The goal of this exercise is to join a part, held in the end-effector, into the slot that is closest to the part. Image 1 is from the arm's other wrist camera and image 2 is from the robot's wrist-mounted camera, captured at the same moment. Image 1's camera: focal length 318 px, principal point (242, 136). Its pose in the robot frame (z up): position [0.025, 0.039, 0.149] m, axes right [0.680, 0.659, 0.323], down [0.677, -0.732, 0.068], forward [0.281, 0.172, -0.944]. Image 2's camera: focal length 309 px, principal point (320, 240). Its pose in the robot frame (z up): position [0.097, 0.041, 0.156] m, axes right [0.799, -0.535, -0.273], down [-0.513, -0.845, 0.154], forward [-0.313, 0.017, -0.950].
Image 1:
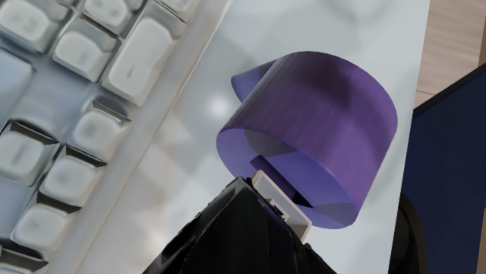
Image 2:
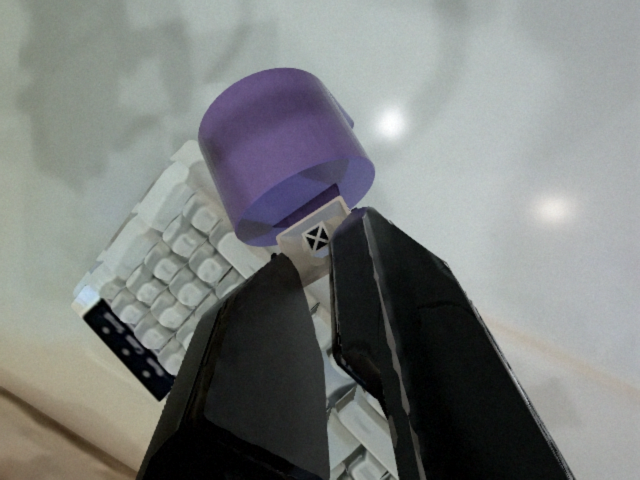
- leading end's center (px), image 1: (278, 196)
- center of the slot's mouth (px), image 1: (279, 182)
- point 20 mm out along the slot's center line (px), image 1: (243, 239)
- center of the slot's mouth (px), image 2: (309, 208)
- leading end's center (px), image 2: (313, 219)
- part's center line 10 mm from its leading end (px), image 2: (326, 248)
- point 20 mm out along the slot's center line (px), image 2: (337, 264)
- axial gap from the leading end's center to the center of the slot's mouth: 4.8 mm
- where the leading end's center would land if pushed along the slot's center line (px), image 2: (306, 206)
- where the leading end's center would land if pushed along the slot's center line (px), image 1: (286, 183)

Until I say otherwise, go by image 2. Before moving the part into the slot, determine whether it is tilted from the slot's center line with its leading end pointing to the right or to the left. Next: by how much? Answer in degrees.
right, 2.1 deg

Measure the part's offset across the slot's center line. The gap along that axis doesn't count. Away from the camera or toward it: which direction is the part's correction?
Away from the camera.

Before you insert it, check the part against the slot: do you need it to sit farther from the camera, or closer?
Farther

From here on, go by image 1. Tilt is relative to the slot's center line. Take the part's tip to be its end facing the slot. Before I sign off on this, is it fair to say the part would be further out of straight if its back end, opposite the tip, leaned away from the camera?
No

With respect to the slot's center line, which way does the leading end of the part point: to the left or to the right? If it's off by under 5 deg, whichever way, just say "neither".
neither
